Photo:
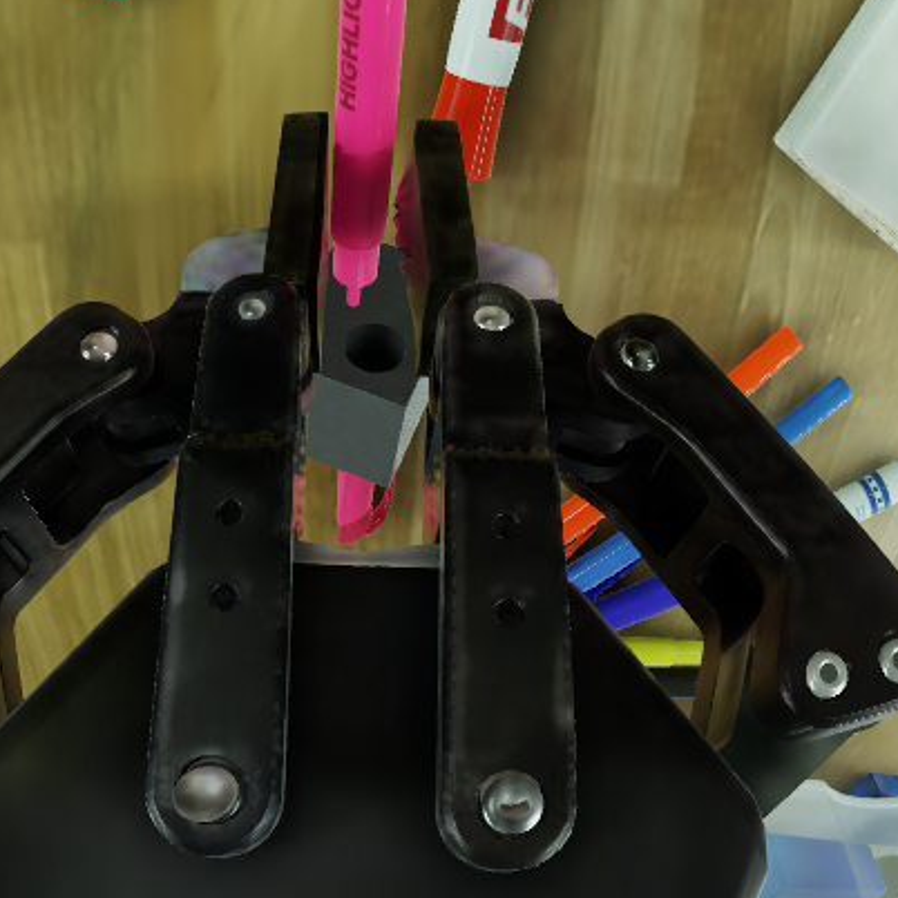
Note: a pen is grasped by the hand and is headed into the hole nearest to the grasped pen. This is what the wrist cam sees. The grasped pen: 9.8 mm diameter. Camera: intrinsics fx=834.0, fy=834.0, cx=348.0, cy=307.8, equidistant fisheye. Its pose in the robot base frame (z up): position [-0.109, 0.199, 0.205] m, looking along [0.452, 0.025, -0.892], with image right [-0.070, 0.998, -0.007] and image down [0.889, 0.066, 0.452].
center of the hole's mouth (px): (374, 347)
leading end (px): (353, 304)
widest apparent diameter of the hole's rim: 62 px
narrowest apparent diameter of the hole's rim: 49 px
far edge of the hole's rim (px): (377, 323)
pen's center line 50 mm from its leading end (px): (366, 90)
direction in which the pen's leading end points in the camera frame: [-0.04, 0.64, 0.77]
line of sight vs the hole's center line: 38 degrees
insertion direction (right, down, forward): [-0.06, 0.64, 0.76]
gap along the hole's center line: 10.5 mm
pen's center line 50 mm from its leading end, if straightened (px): (374, 89)
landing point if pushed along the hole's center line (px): (349, 338)

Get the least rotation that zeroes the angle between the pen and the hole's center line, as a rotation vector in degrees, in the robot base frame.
[-1, 0, -1]

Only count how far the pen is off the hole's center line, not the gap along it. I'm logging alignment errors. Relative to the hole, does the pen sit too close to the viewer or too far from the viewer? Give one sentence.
It sits too far from the viewer.

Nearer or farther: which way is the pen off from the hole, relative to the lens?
Farther

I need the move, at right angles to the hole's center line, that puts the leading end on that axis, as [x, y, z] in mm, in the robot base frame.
[0.8, 5.2, 1.8]

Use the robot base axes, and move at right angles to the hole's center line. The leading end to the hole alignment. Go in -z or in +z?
+z

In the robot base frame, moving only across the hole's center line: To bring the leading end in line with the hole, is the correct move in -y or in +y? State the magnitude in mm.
+y, 5.2 mm

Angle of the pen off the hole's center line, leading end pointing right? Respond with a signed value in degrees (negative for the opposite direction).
1

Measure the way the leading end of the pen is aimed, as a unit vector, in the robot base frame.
[0.92, 0.03, -0.39]
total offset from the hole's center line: 5.5 mm
